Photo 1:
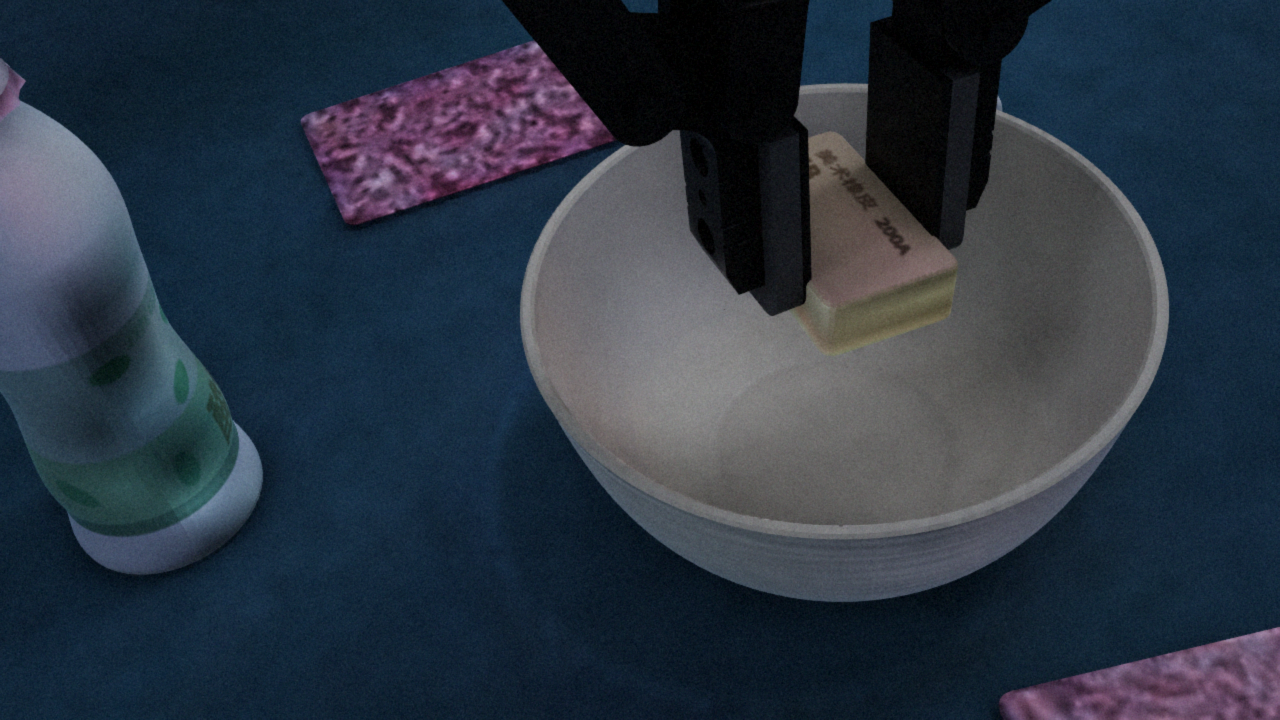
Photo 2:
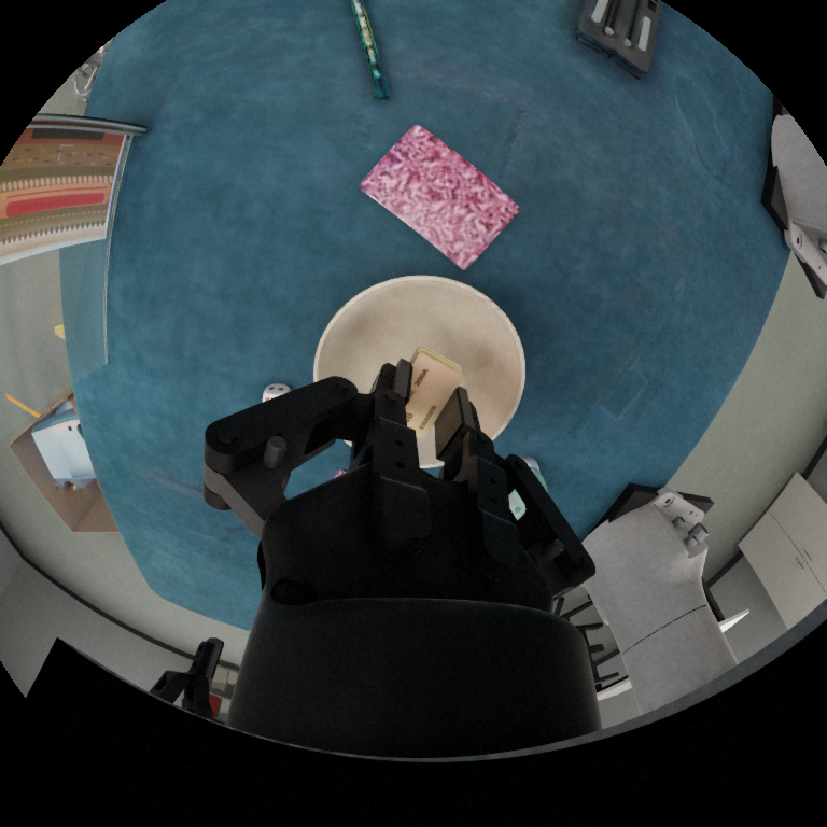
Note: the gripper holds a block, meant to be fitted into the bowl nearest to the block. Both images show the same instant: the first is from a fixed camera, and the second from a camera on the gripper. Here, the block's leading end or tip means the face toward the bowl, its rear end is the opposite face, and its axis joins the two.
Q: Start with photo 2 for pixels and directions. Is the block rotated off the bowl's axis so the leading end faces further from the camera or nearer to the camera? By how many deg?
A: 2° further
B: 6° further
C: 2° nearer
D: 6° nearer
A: A
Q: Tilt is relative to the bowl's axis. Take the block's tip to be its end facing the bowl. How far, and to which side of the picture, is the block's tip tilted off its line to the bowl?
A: 2° to the right
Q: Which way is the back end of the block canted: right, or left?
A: It's canted left.
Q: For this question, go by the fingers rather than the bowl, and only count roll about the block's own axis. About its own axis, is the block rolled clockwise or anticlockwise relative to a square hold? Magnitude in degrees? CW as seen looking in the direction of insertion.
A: 0°
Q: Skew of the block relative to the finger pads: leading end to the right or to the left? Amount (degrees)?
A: Right, 1°
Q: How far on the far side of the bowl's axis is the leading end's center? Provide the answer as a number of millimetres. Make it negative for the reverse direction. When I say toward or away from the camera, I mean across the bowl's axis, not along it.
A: 0.4
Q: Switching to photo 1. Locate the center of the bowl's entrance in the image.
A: (833, 274)
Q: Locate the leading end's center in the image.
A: (830, 265)
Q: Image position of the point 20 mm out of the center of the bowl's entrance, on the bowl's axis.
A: (833, 190)
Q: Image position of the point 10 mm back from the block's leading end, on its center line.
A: (833, 224)
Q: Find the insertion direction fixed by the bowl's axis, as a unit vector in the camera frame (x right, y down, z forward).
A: [0.10, 0.67, 0.73]
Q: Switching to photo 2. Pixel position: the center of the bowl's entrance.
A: (420, 385)
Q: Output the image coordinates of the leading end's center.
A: (422, 388)
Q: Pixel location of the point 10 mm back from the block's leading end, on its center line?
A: (422, 396)
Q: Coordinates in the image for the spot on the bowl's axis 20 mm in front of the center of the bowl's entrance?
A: (422, 404)
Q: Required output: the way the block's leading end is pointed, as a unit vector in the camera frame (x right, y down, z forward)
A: [0.01, -0.49, 0.87]
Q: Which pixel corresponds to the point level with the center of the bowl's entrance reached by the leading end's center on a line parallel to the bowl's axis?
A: (421, 386)
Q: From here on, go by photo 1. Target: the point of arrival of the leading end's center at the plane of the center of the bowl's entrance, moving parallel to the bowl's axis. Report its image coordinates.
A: (830, 275)
